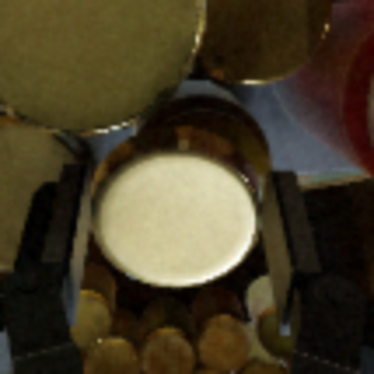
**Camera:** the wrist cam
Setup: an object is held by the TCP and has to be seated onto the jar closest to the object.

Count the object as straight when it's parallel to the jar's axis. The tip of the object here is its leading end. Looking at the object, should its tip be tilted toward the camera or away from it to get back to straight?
away
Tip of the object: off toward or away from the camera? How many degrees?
Toward, 16.6°
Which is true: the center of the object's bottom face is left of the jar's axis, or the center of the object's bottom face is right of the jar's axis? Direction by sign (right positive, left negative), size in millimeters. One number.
-11
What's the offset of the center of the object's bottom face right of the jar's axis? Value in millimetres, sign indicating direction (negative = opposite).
-11
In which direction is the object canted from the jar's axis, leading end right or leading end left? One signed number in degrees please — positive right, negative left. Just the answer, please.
5.4
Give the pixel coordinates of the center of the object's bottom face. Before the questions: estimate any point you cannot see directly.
[175, 200]
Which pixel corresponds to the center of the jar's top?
[206, 183]
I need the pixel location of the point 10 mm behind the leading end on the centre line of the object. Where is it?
[175, 220]
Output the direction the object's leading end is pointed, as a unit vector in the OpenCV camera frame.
[0.03, -0.39, 0.92]
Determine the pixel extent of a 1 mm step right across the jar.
3.1
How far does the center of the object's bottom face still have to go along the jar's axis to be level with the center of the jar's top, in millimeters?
Hard to tell at this size: probably 0 to 18 mm. A closer look would settle it.
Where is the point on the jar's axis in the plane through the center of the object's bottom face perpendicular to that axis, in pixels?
[210, 195]
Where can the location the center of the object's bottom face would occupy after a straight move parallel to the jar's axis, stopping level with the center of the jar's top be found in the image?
[173, 187]
